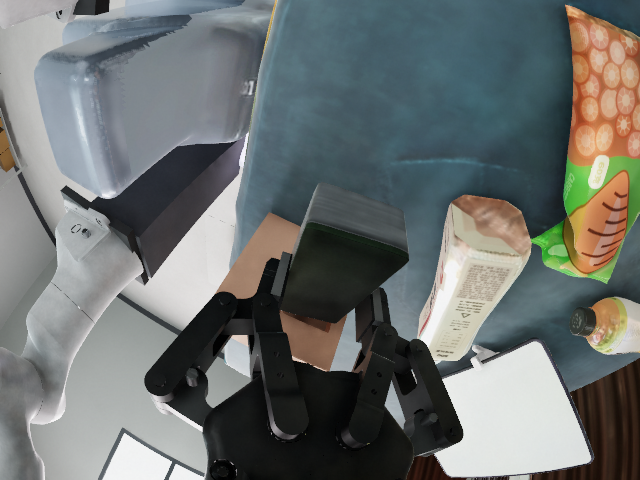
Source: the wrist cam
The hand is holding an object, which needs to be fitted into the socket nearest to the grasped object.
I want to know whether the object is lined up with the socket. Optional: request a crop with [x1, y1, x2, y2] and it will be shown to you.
[200, 140, 430, 370]
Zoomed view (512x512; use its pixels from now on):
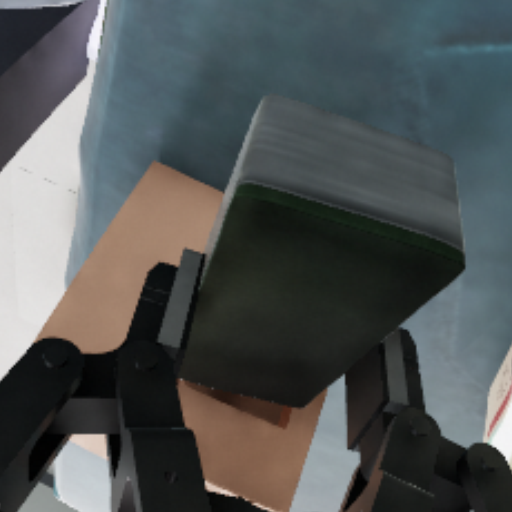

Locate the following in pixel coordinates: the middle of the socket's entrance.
[234, 365]

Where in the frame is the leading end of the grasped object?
[242, 357]

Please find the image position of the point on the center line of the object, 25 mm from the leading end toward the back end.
[260, 331]

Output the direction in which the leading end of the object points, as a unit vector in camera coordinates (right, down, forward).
[-0.26, 0.51, 0.82]

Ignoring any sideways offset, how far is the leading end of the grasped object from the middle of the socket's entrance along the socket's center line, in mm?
8 mm

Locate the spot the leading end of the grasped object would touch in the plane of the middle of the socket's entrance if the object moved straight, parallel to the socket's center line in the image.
[236, 365]

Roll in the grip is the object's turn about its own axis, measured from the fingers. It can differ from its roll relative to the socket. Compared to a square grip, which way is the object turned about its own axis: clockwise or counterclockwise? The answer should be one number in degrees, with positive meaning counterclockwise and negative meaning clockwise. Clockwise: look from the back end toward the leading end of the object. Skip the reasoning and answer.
-1

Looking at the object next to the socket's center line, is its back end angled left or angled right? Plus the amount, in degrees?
4° left

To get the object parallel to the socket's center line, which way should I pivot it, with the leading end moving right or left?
Left

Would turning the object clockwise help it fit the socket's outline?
Yes.

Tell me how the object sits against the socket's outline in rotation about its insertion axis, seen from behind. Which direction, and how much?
Counterclockwise, 10 degrees

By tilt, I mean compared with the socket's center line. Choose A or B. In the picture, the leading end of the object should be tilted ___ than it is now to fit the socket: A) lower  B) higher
A
